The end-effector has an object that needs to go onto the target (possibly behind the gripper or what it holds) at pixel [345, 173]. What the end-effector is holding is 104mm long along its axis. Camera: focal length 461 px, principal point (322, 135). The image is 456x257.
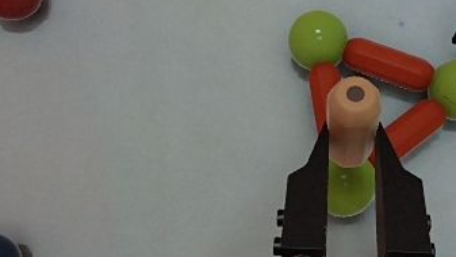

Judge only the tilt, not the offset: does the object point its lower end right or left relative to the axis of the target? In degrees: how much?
right, 2°

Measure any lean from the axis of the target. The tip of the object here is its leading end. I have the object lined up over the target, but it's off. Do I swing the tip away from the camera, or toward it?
Away from the camera.

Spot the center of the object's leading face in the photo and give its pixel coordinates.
(345, 173)

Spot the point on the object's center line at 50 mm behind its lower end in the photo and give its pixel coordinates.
(351, 129)

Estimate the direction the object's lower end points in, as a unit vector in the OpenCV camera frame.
[0.01, 0.40, 0.92]

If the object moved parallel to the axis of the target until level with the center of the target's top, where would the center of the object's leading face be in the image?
(345, 174)

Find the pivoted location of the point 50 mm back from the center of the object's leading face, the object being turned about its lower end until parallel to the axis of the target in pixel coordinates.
(354, 138)
